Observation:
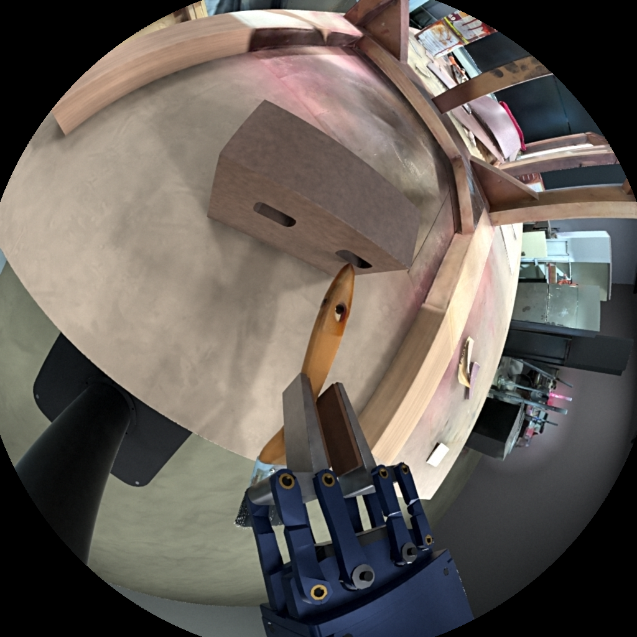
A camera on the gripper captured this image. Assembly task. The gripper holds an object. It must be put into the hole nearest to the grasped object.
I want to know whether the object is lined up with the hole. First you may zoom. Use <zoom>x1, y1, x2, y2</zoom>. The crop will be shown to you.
<zoom>280, 210, 430, 360</zoom>
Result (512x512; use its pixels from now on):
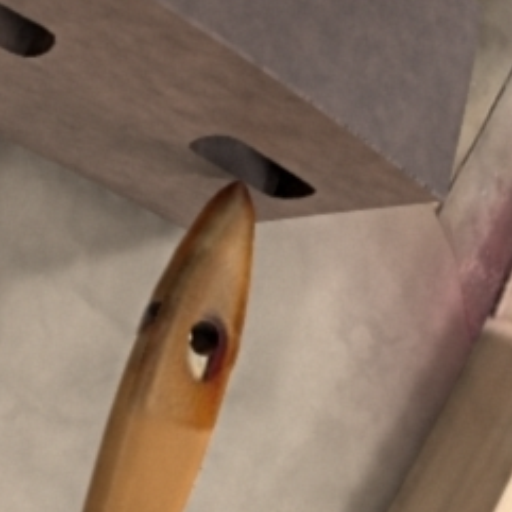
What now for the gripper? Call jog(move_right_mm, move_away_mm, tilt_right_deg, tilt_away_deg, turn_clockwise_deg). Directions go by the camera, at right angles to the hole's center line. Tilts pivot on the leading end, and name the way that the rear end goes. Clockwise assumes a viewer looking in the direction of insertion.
jog(1.6, -6.9, 0, 0, 0)
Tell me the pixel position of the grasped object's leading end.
(239, 182)
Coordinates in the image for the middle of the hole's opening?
(253, 168)
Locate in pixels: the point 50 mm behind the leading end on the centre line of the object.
(159, 430)
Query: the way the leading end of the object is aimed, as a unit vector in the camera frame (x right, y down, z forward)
[0.32, -0.94, 0.10]
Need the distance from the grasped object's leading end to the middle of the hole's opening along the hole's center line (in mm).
0.7 mm
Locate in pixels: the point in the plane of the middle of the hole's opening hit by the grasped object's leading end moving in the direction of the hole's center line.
(240, 178)
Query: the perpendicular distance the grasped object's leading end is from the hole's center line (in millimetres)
7.1 mm
